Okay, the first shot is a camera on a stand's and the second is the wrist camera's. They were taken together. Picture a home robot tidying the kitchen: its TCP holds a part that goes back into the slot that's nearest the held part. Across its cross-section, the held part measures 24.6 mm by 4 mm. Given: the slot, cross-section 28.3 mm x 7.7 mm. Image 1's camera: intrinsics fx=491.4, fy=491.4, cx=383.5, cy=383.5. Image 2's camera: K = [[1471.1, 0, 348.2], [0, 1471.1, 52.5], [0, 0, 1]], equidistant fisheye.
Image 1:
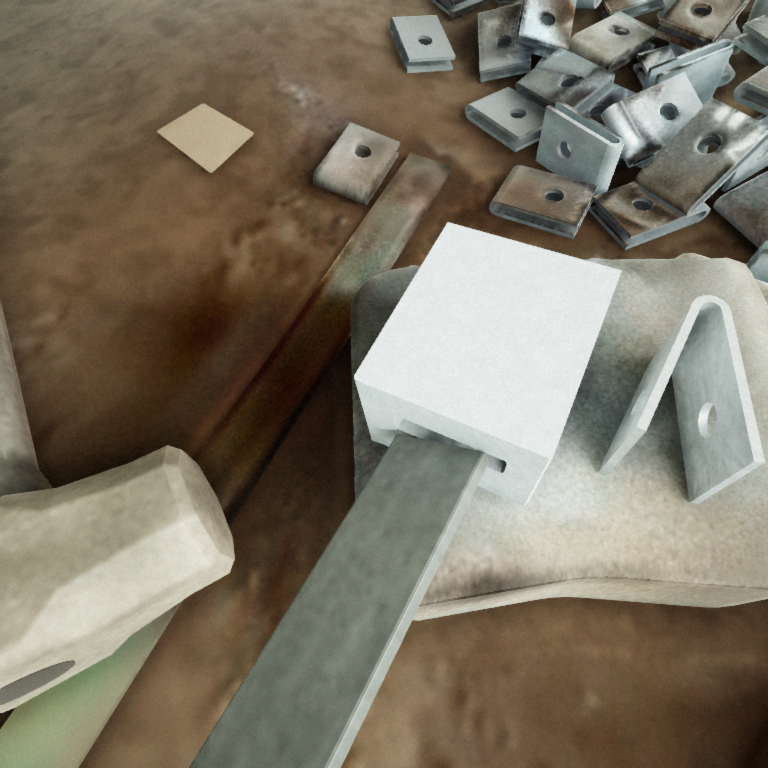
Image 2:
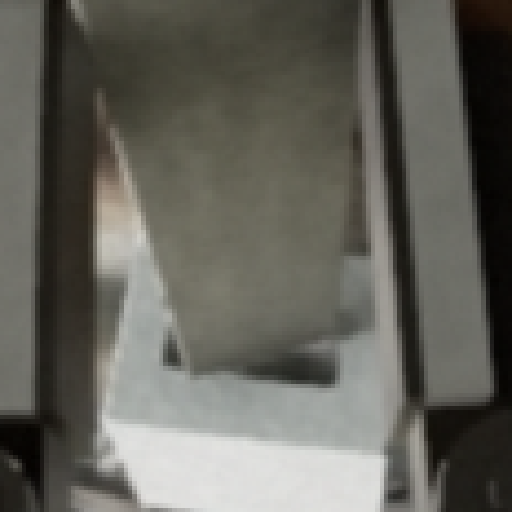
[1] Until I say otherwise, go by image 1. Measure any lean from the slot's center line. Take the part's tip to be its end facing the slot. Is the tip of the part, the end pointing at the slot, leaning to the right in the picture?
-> Yes

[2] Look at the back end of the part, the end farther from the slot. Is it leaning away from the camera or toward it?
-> Toward it

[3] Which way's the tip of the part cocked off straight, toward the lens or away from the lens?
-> Away

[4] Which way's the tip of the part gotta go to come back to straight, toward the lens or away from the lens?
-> Toward

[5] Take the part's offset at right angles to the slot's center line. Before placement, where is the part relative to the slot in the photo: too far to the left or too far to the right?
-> It's too far to the left.

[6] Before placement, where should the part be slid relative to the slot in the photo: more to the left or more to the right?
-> It should be slid more to the right.

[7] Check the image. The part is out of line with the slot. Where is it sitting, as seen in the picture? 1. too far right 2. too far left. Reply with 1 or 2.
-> 2

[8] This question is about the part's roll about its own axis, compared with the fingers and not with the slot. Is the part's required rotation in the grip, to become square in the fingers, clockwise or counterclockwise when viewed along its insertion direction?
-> Clockwise

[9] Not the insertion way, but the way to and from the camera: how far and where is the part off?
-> 1 mm too far from the camera

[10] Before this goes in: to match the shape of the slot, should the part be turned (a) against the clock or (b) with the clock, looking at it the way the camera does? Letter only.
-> b

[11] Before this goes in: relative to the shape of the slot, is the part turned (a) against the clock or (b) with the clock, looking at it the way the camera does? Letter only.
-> a

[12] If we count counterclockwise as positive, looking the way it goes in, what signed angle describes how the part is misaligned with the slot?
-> 24°
